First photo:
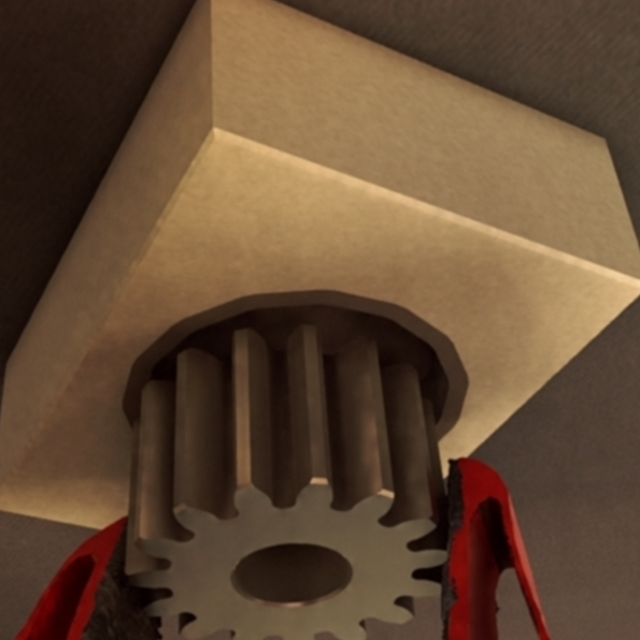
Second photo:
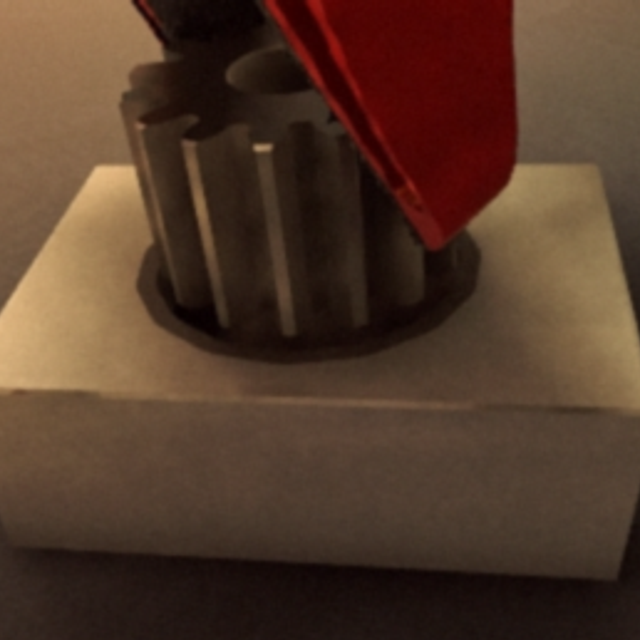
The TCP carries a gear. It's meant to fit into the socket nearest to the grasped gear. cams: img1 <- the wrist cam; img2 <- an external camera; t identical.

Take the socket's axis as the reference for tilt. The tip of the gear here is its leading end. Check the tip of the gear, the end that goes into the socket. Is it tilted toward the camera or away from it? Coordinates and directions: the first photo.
Away from it

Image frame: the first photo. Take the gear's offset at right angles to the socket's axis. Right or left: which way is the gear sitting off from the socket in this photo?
left

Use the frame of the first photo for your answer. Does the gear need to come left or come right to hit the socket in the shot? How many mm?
Right, 2.0 mm
